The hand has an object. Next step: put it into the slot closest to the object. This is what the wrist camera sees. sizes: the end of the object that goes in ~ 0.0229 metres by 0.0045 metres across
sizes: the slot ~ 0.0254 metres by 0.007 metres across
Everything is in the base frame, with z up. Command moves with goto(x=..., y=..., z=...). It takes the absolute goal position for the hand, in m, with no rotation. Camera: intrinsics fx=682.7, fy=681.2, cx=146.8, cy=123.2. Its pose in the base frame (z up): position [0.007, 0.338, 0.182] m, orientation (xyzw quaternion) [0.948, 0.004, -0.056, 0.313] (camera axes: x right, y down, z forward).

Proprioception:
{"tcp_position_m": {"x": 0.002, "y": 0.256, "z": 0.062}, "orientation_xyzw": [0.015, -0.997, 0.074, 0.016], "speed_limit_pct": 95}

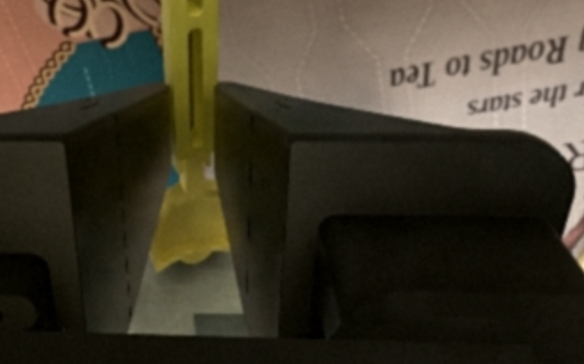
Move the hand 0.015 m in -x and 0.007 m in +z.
goto(x=-0.013, y=0.256, z=0.069)

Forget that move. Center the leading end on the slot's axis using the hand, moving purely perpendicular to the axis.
goto(x=0.014, y=0.257, z=0.076)
